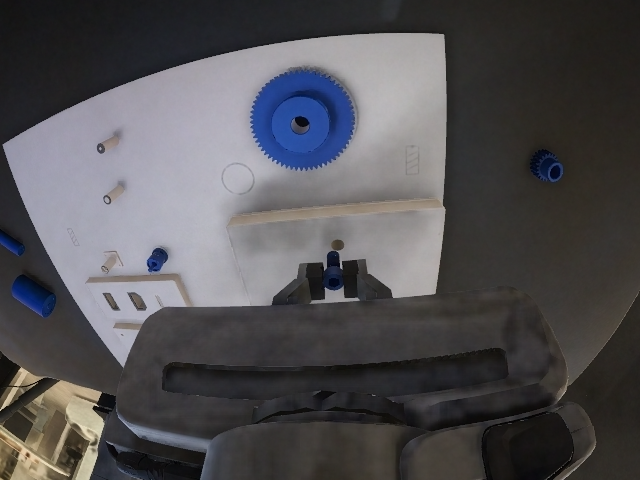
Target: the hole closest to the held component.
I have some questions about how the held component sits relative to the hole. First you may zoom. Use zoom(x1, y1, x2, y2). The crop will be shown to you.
zoom(280, 200, 380, 300)
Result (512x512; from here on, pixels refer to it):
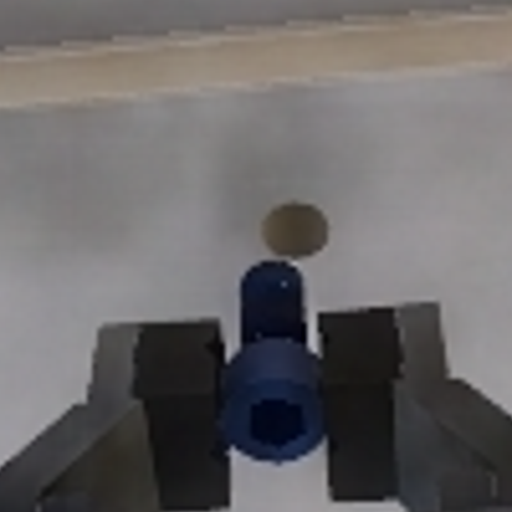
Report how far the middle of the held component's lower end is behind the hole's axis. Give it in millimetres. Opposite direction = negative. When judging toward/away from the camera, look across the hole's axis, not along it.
1.5
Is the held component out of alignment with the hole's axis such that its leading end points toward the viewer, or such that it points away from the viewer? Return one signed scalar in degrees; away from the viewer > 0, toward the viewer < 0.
-0.3
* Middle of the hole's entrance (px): [295, 231]
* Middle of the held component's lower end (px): [272, 283]
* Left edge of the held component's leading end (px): [239, 283]
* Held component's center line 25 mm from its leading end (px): [270, 406]
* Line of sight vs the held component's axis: 35.3 deg
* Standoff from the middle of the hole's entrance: 9.7 mm
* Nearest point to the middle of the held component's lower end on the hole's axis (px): [297, 272]
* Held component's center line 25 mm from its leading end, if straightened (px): [273, 405]
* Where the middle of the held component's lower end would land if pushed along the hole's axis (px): [271, 241]
